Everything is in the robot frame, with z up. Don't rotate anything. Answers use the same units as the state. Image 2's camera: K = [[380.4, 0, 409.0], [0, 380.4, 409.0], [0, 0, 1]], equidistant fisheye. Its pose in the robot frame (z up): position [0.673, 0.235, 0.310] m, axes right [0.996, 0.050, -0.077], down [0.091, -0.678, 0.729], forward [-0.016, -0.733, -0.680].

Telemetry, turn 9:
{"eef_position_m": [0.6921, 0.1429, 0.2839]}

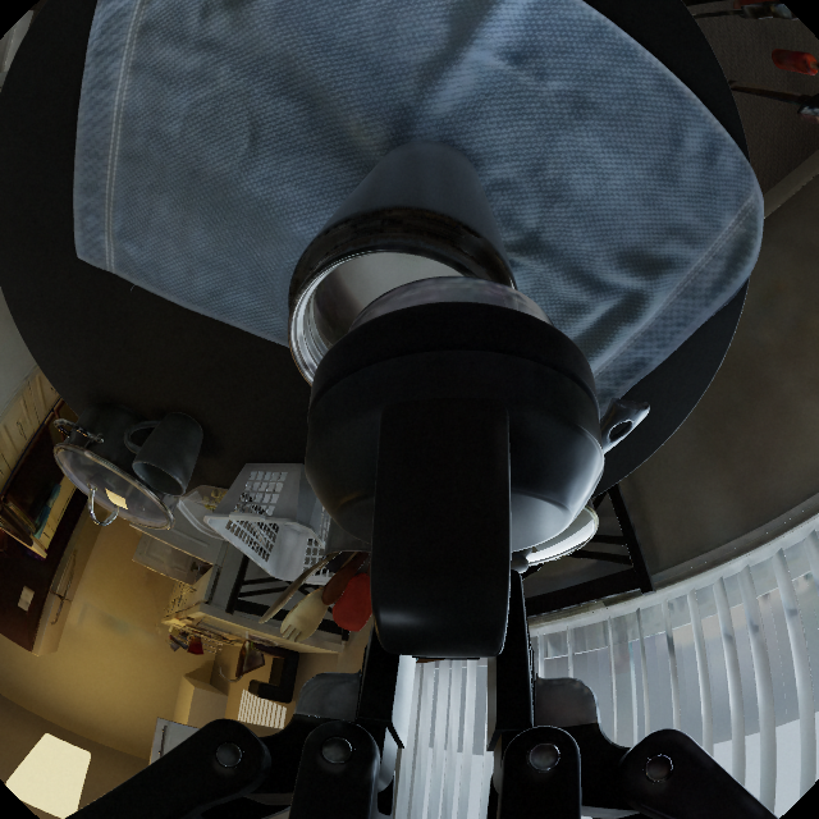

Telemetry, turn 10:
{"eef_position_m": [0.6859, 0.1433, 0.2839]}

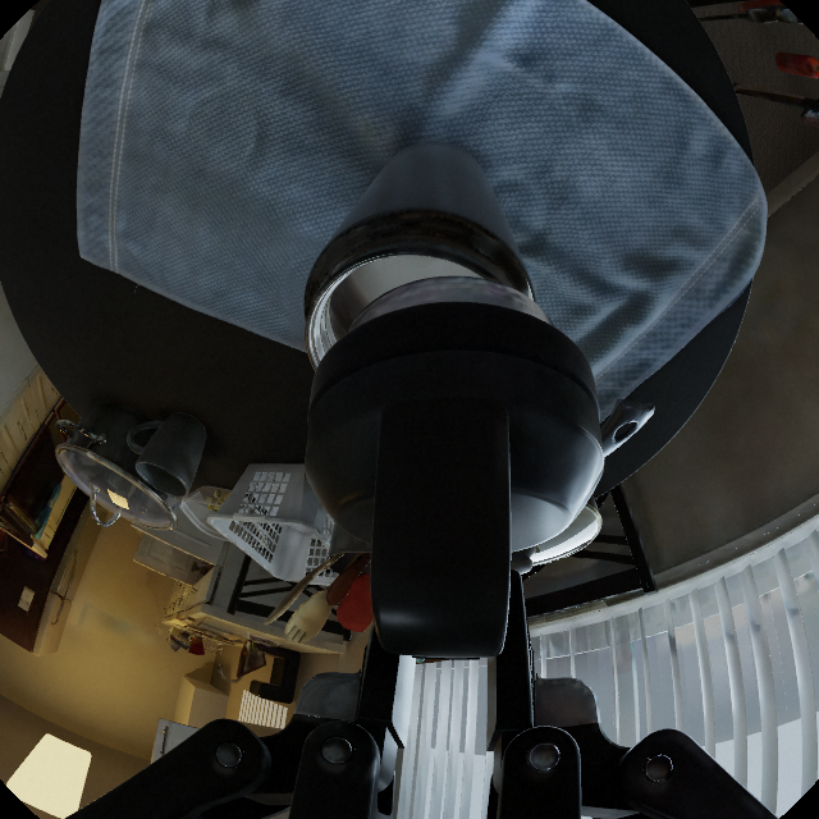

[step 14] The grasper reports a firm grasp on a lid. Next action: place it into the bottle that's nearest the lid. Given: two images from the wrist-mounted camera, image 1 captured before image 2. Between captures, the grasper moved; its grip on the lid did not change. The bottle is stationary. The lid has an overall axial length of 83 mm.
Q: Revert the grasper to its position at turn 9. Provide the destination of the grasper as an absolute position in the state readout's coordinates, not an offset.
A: [0.6921, 0.1429, 0.2839]
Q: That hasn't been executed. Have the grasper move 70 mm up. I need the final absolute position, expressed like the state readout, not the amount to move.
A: [0.6859, 0.1433, 0.3539]
